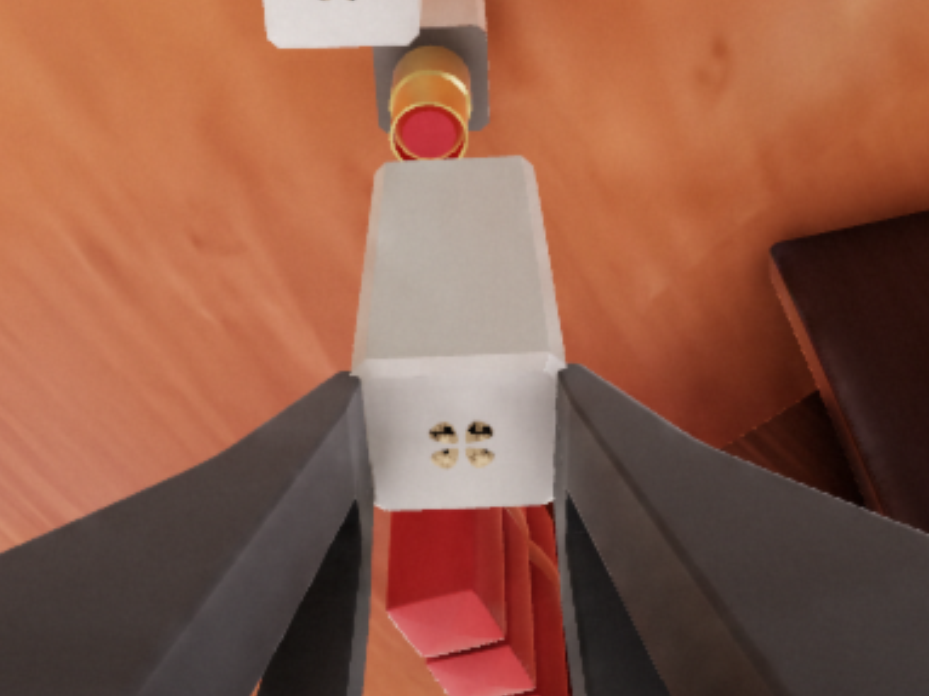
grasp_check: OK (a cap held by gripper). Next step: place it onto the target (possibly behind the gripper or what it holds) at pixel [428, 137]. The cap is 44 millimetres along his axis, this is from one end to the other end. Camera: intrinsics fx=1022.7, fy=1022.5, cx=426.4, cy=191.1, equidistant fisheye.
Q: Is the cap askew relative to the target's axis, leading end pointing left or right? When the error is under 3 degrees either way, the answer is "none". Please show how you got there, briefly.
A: Leading end at x=457, y=227
30 mm back along its center line: x=460, y=362
If it were straight, that would be at x=458, y=365
The difference has a component of 1.8 px right
At about 8.8 px/mm, that's 1.8 / 8.8 = 0.2 mm
Its tail end leans asin(0.2 / 30) = 0° that way
Final answer: none
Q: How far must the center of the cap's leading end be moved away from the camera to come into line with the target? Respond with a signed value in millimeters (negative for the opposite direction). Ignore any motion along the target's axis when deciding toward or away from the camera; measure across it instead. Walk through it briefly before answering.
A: Leading end at x=457, y=227, target at x=428, y=137
Gap along the axis ≈ 32.3 mm
Pushed straight on, it lands at x=456, y=125
Its miss has a component of 12.6 px towards the camera
Scale that way ≈ 5.39 px/mm
Offset = 12.6 / 5.39 = 2.3 mm
Final answer: 2.3
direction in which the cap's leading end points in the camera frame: [0.01, -0.48, 0.88]
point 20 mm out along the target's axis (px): x=426, y=197
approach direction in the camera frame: [0.02, -0.49, 0.87]
